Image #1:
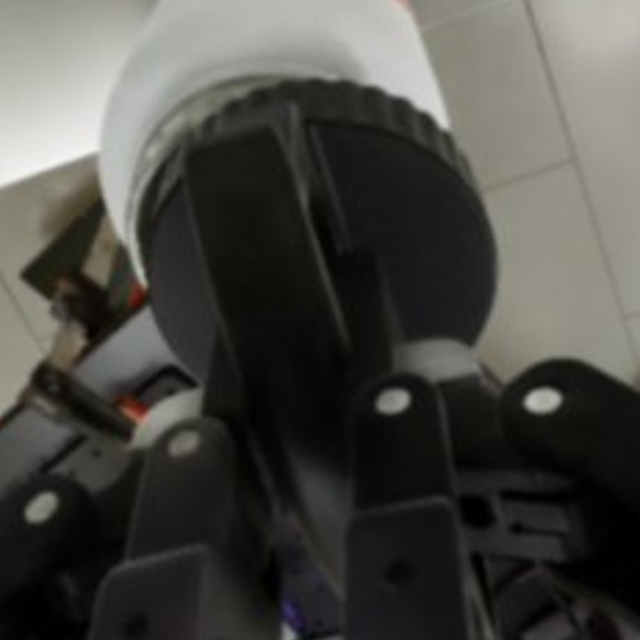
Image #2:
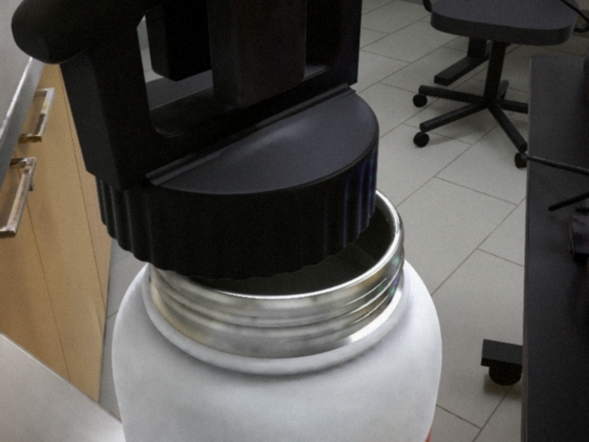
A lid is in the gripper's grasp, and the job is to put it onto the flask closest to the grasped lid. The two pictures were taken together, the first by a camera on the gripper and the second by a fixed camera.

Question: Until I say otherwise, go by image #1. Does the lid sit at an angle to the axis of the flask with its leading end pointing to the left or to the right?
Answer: Right

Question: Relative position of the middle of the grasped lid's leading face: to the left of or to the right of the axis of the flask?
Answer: Right

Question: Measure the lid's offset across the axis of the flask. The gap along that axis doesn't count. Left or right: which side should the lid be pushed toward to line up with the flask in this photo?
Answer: left

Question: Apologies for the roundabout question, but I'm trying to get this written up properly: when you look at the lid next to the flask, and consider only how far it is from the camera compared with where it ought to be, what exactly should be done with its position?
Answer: Move it farther from the camera

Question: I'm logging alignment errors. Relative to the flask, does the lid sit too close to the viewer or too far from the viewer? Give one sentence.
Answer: It sits too close to the viewer.
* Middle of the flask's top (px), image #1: x=268, y=239
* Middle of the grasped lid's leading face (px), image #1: x=319, y=226
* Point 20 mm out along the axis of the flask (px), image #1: x=263, y=291
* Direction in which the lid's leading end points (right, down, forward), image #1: [0.05, -0.38, 0.92]
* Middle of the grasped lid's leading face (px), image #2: x=239, y=197
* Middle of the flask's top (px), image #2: x=276, y=219
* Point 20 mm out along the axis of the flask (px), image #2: x=275, y=147
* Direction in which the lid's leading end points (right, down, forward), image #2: [-0.02, 0.82, 0.57]
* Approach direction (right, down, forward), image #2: [0.00, 0.84, 0.55]
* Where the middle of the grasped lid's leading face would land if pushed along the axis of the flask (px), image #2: x=239, y=204
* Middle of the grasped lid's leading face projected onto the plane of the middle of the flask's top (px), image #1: x=319, y=221

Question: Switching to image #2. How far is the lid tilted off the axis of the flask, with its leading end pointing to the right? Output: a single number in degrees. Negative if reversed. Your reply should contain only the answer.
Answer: -0.7
